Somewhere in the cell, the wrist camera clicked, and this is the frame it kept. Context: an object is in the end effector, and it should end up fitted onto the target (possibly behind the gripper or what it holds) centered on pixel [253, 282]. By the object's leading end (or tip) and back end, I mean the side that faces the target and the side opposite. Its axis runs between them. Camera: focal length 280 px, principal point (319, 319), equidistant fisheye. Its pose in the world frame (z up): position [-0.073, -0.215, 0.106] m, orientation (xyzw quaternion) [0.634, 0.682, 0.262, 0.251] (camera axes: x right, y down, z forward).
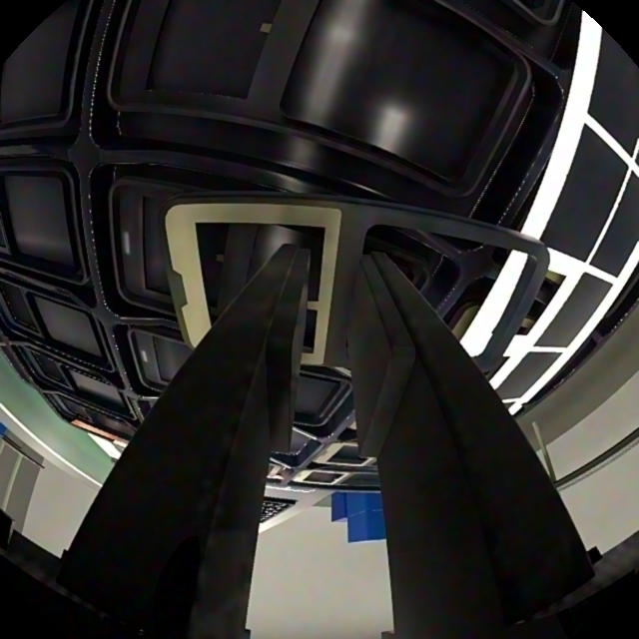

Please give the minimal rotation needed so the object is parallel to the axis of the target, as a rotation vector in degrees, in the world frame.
[-2, 5, 0]
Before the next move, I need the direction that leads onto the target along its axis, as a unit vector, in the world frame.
[0.00, 0.00, -1.00]
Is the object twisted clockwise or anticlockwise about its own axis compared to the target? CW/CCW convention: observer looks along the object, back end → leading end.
anticlockwise
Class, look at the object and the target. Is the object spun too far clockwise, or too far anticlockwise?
anticlockwise
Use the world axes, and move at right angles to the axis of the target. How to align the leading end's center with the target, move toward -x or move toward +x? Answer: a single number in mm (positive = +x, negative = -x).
6.9
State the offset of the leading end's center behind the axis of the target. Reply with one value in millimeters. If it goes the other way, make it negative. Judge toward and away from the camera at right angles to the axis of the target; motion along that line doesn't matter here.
-8.1
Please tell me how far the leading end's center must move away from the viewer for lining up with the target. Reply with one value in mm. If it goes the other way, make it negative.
8.1
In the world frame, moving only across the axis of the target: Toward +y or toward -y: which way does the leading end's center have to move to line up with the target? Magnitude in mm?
-y, 31.4 mm
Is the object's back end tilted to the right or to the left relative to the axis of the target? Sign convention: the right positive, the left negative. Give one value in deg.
-2
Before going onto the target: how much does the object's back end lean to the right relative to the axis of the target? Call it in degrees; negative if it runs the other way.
-2
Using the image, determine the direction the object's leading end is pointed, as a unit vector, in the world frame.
[0.09, 0.03, -1.00]
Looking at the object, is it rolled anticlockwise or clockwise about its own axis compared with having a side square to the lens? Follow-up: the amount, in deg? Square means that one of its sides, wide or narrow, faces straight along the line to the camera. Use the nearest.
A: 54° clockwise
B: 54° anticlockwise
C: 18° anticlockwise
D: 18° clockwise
D
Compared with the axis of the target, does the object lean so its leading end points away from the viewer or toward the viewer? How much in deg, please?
away, 5°
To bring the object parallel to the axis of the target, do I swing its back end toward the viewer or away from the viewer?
away
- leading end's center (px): (362, 291)
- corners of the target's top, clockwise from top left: (106, 175), (441, 268), (371, 365), (118, 300)
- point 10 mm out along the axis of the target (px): (247, 302)
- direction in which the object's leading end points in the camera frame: [0.03, -0.61, 0.79]
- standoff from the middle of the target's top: 10.9 mm
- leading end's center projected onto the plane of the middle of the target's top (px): (358, 269)
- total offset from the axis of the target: 32.1 mm
